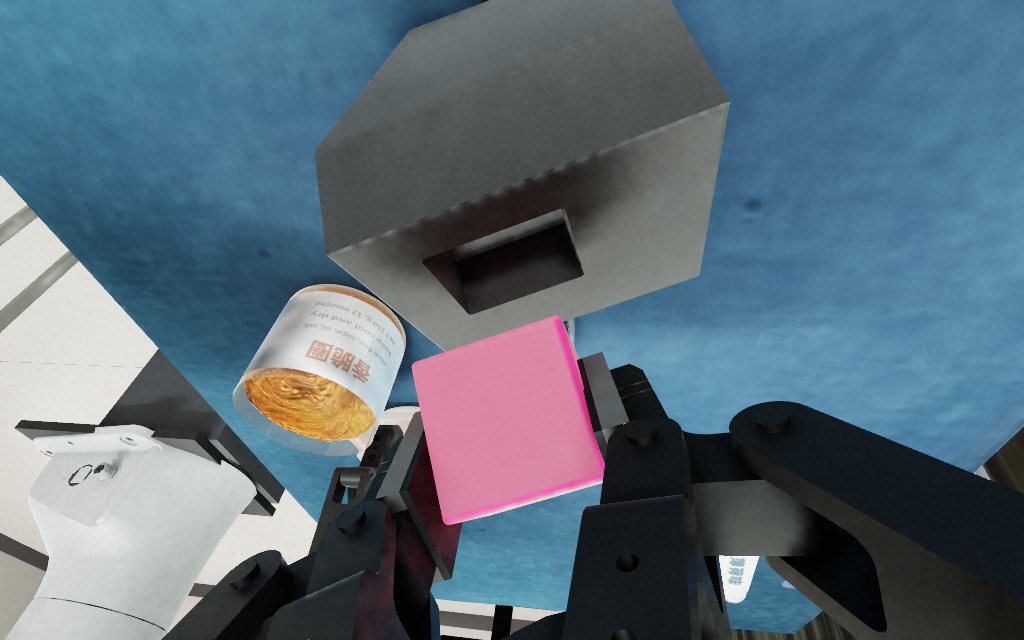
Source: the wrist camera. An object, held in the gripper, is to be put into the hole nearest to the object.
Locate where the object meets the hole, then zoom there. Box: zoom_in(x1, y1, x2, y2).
zoom_in(170, 80, 730, 640)
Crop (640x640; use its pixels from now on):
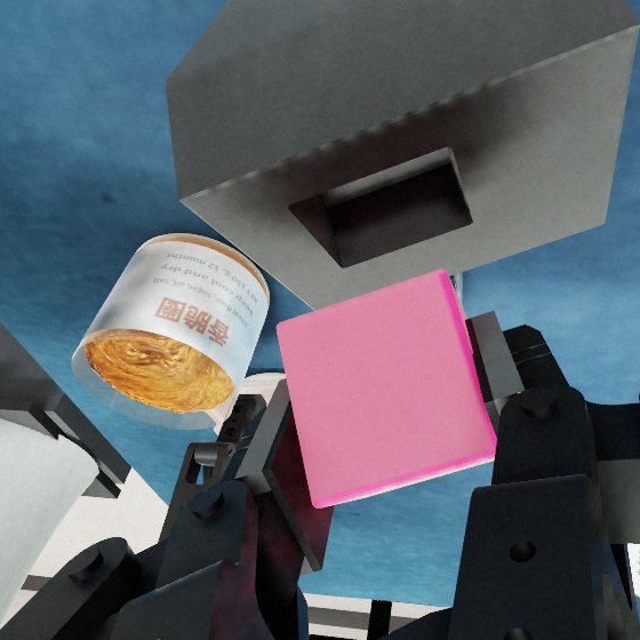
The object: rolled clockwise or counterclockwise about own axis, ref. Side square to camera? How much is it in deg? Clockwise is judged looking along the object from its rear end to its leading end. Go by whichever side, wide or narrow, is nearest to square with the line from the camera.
counterclockwise, 10 deg
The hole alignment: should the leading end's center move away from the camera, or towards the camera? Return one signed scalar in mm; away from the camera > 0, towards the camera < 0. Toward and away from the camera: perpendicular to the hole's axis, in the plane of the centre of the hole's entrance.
+8
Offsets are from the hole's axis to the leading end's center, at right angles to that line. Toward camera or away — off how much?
8 mm toward the camera.
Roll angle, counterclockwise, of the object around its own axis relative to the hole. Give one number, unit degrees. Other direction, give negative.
-1
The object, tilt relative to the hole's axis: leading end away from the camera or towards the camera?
towards
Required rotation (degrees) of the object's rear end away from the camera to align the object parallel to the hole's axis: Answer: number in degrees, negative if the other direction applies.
-4
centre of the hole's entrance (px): (389, 215)
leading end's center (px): (379, 315)
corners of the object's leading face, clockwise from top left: (273, 322), (444, 265), (464, 309), (329, 353)
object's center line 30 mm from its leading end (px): (415, 450)
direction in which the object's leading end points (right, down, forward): [-0.26, -0.90, 0.34]
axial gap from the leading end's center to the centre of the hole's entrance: 29 mm
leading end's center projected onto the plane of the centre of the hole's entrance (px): (351, 208)
